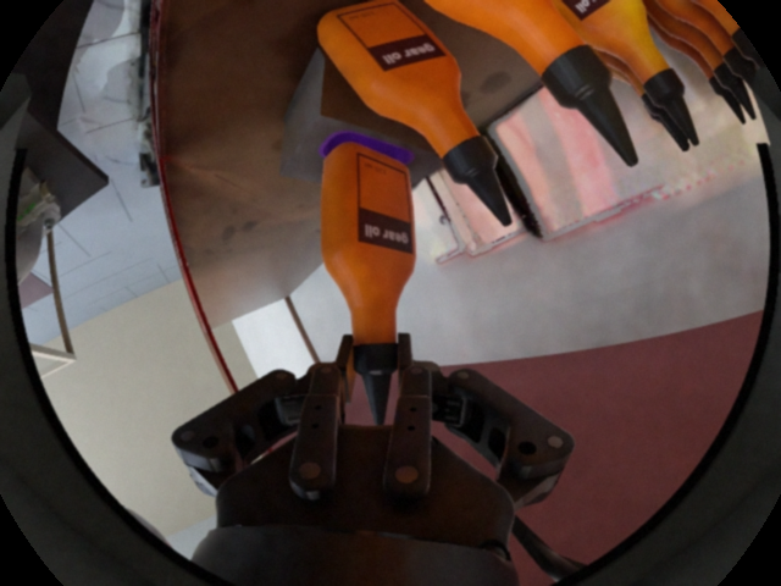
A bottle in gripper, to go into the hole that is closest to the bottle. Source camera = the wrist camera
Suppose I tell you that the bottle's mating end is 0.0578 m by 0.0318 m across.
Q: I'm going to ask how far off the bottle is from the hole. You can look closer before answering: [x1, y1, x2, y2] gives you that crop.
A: [110, 100, 560, 550]
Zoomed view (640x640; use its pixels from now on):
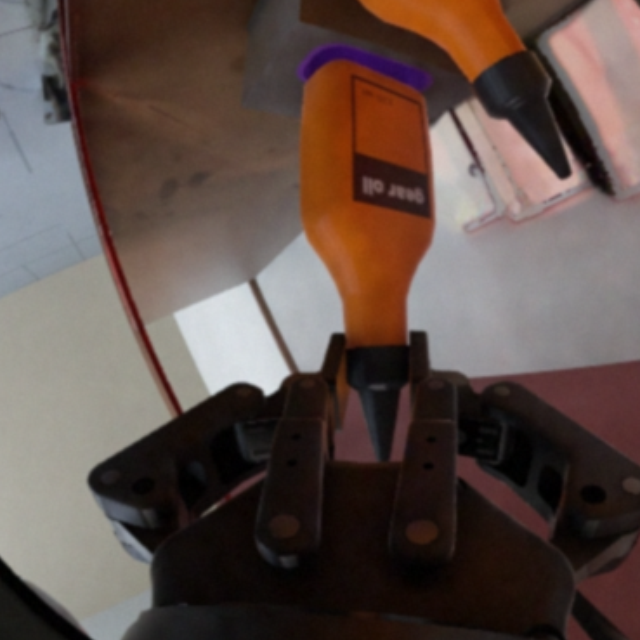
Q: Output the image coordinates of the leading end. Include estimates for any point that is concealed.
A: (366, 88)
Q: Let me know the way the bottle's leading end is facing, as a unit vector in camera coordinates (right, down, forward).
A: [-0.06, -0.98, 0.21]
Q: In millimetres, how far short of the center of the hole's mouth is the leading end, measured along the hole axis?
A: 6.8 mm
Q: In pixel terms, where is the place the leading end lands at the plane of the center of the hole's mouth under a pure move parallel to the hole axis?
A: (365, 76)
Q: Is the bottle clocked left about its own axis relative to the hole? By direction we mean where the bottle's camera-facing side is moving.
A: no
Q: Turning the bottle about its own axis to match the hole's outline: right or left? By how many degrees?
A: 4° left
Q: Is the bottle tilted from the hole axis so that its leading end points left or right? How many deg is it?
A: 0°
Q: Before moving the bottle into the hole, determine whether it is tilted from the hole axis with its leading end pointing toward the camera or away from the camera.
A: away
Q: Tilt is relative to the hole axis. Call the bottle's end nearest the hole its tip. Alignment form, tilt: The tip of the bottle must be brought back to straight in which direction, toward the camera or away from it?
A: The tip must be brought back 6° toward the camera.
